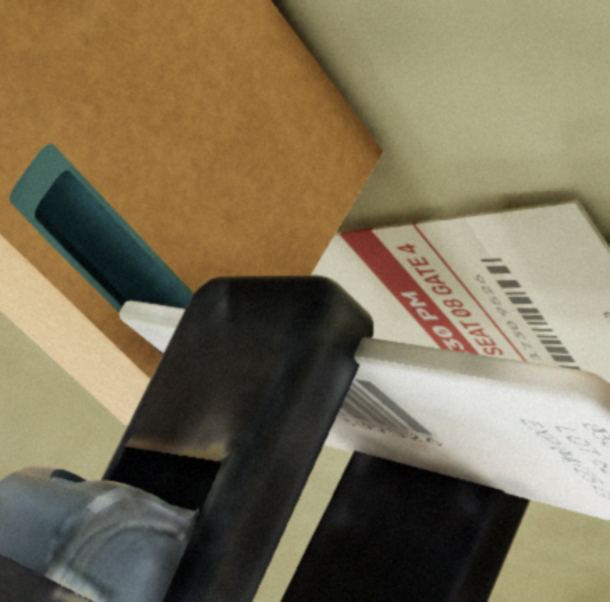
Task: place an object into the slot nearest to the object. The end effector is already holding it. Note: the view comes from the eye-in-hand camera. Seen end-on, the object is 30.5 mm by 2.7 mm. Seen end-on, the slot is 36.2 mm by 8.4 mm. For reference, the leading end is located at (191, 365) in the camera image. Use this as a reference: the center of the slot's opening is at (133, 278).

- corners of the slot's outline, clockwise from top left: (65, 166), (223, 334), (195, 380), (30, 214)
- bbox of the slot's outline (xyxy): [30, 166, 223, 380]
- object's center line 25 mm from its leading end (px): (323, 395)
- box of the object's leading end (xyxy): [112, 298, 263, 427]
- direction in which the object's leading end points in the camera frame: [-0.52, -0.09, 0.85]
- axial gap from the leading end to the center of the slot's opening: 5.7 mm
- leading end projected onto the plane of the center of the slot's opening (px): (165, 362)
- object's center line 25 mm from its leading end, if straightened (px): (329, 382)

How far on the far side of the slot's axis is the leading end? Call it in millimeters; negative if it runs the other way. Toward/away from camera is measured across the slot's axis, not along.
+6.7

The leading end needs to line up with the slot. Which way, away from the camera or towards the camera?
towards

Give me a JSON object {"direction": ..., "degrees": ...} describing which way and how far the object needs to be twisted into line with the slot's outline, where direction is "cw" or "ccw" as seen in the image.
{"direction": "cw", "degrees": 6}

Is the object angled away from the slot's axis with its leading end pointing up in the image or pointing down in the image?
up

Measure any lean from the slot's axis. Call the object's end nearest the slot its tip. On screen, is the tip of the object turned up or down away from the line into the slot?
up

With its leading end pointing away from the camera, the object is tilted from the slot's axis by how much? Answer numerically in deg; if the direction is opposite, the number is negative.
+2

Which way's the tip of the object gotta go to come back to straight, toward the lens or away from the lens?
Toward

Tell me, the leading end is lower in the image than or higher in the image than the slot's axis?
lower
